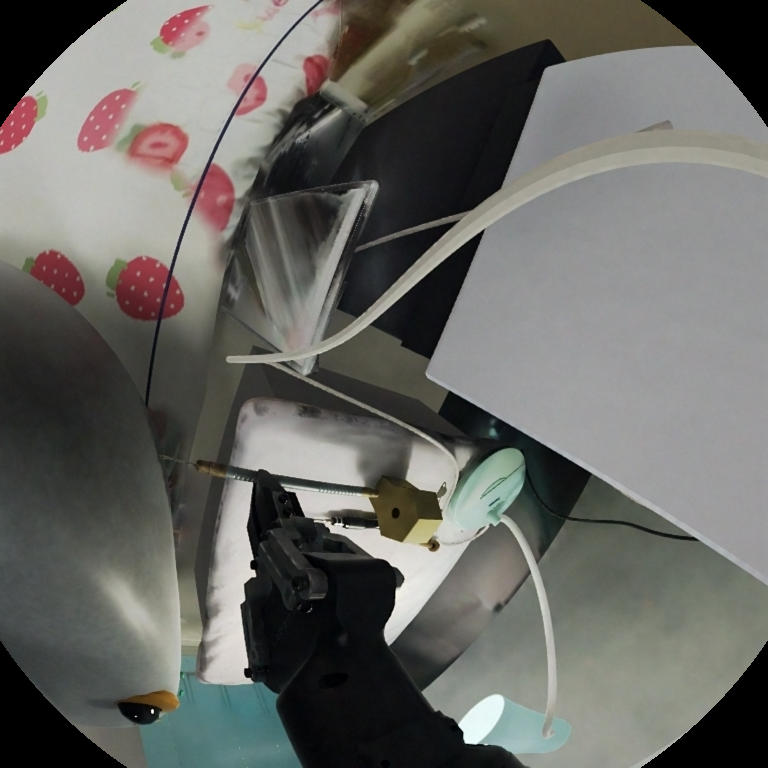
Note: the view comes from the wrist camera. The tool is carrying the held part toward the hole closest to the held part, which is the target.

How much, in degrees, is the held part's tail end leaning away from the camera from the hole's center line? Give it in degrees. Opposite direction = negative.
1

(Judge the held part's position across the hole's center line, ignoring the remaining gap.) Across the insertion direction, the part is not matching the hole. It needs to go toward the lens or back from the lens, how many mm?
Toward the lens, 4 mm.

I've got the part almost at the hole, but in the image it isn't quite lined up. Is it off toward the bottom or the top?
top

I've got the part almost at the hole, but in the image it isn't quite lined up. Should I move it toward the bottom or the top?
bottom

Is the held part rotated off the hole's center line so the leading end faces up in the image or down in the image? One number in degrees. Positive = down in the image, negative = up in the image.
-3

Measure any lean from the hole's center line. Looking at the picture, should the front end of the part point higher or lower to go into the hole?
lower

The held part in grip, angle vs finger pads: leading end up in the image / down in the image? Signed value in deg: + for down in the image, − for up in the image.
0
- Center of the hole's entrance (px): (395, 513)
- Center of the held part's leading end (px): (377, 493)
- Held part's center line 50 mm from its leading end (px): (323, 487)
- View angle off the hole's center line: 45°
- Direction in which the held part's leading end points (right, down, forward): [0.75, 0.28, 0.60]
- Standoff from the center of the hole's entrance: 19 mm
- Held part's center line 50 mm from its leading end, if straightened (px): (324, 484)
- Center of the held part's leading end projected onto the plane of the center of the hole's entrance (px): (394, 495)
